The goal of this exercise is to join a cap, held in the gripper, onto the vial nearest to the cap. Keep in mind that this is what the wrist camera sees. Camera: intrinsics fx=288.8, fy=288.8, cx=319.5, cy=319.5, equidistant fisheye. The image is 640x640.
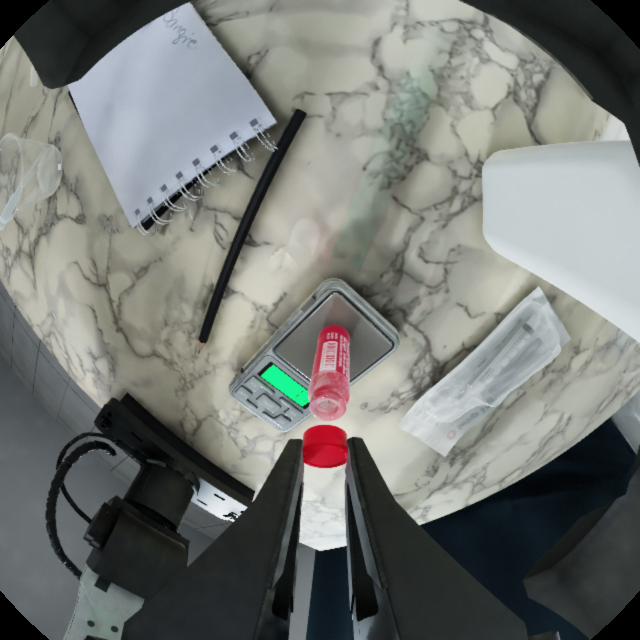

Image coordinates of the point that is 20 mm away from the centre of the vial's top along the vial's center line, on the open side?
(323, 445)
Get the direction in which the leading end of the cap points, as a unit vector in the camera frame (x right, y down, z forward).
[0.02, -0.56, 0.83]
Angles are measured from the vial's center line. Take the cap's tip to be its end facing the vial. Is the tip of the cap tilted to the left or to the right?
The tip is tilted to the left.
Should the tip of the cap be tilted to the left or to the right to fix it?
The tip should be tilted to the right.
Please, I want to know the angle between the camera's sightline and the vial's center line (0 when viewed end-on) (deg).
43.7°
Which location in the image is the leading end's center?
(325, 436)
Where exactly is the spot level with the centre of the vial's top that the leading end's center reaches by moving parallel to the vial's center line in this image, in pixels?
(328, 403)
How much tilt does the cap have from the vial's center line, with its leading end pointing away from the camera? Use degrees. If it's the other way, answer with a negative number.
-8.1
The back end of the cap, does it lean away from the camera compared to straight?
Yes
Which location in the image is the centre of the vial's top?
(327, 409)
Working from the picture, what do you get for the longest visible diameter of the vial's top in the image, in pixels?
37 px
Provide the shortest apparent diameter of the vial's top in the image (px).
26 px
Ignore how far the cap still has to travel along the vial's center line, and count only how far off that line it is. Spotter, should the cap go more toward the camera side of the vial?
No
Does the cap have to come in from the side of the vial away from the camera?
No
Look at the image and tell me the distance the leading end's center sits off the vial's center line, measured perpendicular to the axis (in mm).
3.2 mm
